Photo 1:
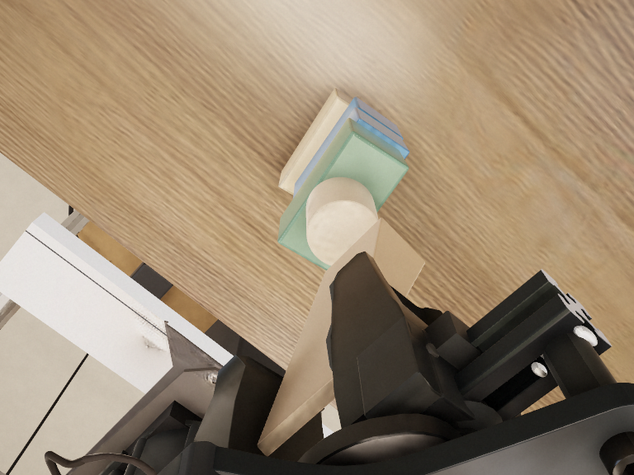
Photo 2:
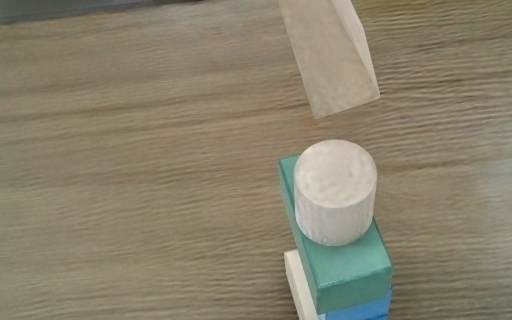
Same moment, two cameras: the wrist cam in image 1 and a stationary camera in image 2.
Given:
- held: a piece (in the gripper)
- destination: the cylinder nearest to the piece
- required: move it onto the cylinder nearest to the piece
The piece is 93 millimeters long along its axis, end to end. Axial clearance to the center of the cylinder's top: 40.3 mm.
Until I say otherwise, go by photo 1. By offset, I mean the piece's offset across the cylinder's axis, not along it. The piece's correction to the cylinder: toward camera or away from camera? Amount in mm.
Away from camera, 4 mm.
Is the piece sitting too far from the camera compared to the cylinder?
No
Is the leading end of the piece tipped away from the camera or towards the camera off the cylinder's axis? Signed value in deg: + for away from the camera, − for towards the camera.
10
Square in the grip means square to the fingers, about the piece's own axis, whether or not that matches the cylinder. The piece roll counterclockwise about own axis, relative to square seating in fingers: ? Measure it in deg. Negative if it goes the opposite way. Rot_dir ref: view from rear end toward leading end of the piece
1
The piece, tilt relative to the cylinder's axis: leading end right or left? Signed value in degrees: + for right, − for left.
12
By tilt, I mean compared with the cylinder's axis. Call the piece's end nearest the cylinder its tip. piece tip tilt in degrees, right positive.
12
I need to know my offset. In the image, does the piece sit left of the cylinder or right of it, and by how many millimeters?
Right of it, 8 mm
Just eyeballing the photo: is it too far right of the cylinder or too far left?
It's too far right.
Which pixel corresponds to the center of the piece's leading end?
(372, 264)
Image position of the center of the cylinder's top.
(344, 235)
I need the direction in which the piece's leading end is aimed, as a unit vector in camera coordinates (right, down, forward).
[0.23, -0.24, 0.94]
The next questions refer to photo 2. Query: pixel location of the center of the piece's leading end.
(338, 75)
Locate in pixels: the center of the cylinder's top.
(335, 171)
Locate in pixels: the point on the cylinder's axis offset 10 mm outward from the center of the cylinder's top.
(335, 155)
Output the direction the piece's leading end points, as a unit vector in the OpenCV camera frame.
[0.35, 0.45, 0.82]
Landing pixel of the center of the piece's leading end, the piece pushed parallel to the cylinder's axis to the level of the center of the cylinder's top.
(335, 149)
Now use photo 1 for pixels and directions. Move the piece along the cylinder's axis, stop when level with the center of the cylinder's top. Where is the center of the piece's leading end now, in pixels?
(362, 221)
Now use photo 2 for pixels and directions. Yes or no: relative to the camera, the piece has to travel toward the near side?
Yes
